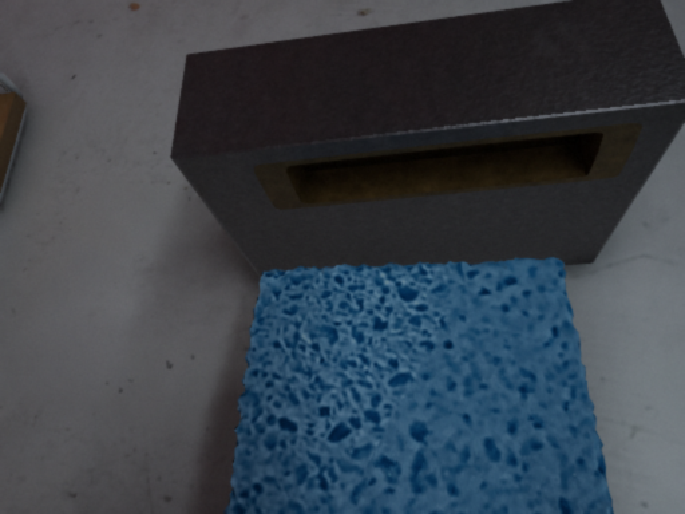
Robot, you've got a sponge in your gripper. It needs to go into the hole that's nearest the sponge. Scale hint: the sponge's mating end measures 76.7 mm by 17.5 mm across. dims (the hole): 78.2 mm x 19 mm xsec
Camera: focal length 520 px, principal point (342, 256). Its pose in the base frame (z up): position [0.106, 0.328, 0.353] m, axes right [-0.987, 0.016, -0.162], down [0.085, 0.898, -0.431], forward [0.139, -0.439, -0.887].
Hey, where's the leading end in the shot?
(407, 274)

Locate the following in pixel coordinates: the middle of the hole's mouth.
(439, 171)

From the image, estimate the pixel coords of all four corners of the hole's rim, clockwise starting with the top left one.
(283, 165), (608, 130), (587, 176), (300, 204)

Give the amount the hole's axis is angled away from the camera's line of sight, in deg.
55.4

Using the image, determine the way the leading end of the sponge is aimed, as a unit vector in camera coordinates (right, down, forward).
[0.03, -0.86, 0.51]

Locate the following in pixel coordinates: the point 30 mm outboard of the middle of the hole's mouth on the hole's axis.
(451, 276)

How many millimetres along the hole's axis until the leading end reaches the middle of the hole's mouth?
23 mm

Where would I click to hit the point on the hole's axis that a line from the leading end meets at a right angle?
(448, 249)

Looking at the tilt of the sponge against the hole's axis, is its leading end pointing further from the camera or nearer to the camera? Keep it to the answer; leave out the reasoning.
further

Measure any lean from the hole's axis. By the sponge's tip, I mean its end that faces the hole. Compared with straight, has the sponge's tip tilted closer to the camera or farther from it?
Farther from the camera.

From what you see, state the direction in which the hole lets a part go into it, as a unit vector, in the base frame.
[0.00, -1.00, 0.00]

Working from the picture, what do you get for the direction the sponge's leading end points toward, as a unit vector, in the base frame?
[-0.03, -1.00, -0.09]

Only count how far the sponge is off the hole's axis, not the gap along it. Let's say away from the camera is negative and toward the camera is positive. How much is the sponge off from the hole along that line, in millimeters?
-12 mm

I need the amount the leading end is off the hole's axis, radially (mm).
16
